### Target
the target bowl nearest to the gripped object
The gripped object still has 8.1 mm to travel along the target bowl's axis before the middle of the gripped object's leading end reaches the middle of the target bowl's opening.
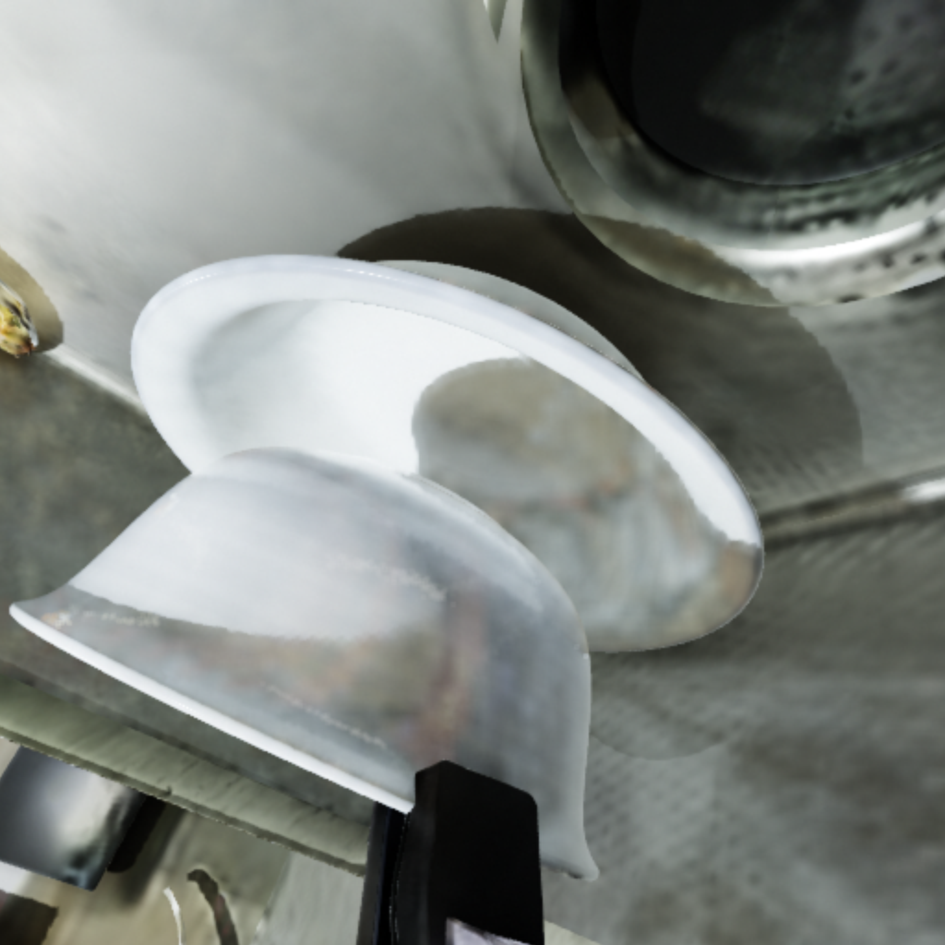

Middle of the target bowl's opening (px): (430, 517)
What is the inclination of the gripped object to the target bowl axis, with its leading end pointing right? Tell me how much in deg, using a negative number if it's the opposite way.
2
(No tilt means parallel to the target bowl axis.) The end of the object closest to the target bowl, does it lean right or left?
It leans right.
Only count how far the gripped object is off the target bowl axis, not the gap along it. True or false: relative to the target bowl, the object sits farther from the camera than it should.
False
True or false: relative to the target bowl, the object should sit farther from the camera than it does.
True
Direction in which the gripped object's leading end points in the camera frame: [0.41, -0.89, 0.21]
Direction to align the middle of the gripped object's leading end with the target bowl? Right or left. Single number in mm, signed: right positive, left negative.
3.4
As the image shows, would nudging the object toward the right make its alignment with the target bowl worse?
No
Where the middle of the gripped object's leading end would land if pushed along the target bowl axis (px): (429, 491)
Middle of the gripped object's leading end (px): (418, 516)
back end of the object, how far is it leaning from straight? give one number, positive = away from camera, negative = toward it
+6°
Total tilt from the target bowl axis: 7 degrees
